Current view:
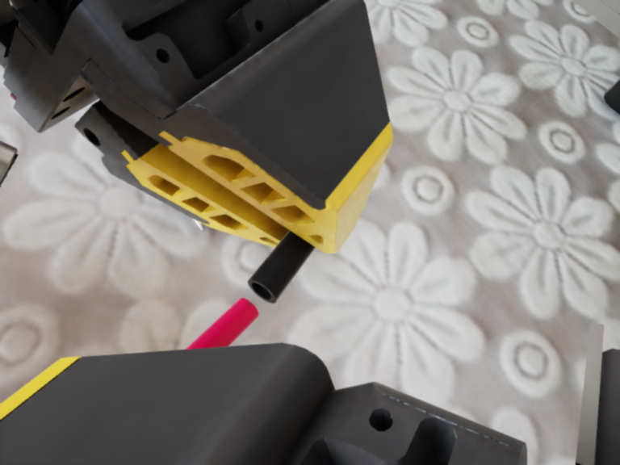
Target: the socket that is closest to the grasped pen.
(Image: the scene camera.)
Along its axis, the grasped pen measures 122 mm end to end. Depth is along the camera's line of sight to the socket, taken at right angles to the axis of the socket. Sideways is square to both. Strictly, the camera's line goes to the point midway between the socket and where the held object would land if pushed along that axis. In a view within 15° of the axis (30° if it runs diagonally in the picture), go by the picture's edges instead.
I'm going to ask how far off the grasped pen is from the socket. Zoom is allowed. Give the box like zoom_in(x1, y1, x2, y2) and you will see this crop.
zoom_in(220, 250, 340, 370)
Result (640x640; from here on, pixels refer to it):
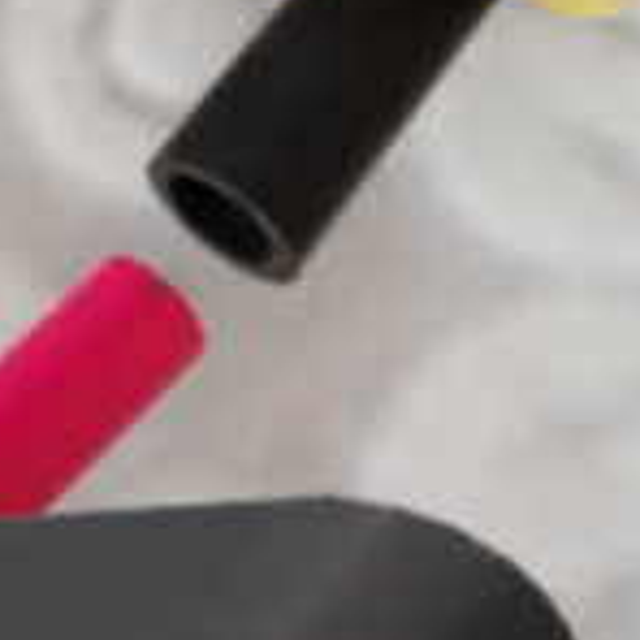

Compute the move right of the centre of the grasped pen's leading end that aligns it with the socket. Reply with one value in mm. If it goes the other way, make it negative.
0.0

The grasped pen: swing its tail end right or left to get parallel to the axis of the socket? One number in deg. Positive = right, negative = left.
8

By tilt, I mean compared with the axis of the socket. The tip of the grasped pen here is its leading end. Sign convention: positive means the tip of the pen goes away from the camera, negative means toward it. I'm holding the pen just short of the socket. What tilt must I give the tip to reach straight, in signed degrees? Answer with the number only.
-10

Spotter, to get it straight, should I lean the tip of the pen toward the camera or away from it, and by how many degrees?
Toward the camera, 10°
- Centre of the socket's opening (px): (220, 221)
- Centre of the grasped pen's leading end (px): (151, 311)
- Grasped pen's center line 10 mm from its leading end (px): (19, 438)
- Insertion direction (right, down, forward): [0.53, -0.68, 0.51]
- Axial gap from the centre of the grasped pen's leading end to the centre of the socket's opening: 6.3 mm
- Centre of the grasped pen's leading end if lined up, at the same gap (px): (151, 310)
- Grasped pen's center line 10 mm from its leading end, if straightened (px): (32, 463)
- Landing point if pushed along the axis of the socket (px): (220, 221)
